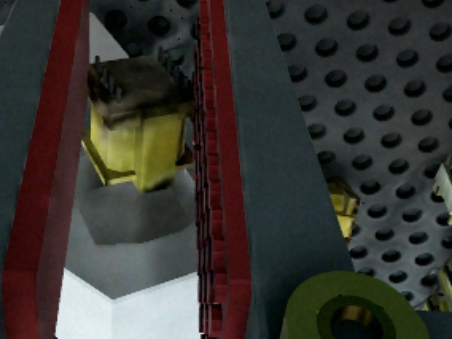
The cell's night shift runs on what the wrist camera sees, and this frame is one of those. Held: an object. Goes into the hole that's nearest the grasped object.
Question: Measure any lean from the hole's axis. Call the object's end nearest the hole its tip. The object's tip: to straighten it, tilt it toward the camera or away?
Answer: Away, by 8°.
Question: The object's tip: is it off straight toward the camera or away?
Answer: Toward, by 8°.
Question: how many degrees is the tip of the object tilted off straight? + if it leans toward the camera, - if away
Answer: +8°
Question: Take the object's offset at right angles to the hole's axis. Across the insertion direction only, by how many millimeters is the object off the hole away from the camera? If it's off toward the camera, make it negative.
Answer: -5.4 mm
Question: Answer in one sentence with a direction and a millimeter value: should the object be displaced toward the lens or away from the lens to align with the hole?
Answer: It should be displaced 5.4 mm away from the lens.
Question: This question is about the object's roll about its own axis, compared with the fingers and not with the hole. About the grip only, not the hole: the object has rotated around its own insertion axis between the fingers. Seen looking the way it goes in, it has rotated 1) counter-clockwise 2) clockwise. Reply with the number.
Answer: 1
